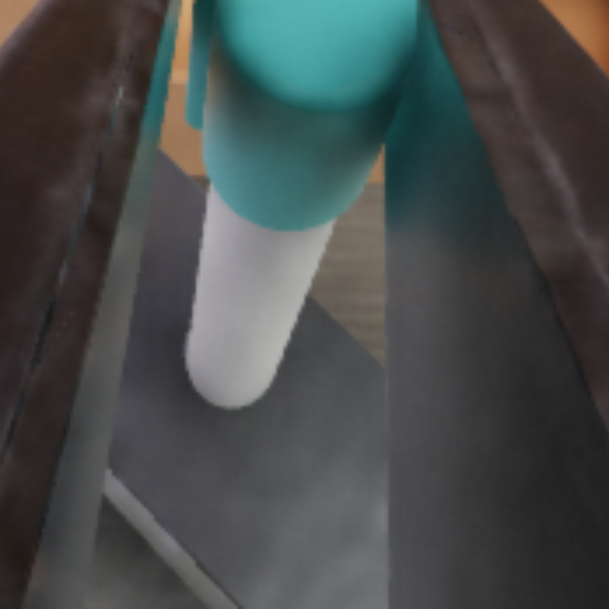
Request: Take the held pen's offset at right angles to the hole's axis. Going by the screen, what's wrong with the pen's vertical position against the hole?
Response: It's low
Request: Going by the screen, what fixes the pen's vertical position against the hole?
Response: Bring it higher
